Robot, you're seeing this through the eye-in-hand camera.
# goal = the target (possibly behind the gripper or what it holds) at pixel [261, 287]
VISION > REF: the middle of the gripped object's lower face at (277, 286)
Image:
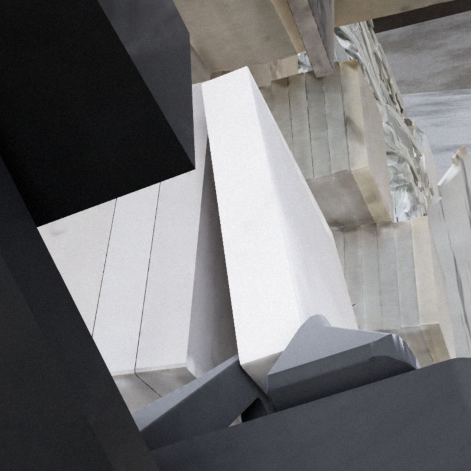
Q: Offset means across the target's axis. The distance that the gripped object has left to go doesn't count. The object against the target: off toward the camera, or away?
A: toward the camera

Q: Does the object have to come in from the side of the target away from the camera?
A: No

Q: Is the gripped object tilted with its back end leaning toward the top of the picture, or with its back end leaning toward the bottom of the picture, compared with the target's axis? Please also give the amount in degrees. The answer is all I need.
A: 9.8° up

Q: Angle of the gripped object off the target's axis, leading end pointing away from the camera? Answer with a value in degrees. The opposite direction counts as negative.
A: -6.1

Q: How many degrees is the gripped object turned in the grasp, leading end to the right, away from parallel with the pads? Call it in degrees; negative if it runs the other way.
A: -89.9

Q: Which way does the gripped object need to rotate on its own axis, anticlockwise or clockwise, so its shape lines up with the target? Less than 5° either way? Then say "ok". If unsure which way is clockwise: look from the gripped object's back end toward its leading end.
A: ok
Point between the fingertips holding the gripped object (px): (293, 354)
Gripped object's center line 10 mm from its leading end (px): (308, 276)
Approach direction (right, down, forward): [-0.94, 0.18, 0.28]
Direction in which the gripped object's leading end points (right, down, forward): [-0.93, 0.33, 0.16]
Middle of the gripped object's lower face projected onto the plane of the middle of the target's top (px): (238, 292)
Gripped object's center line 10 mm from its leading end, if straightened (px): (308, 282)
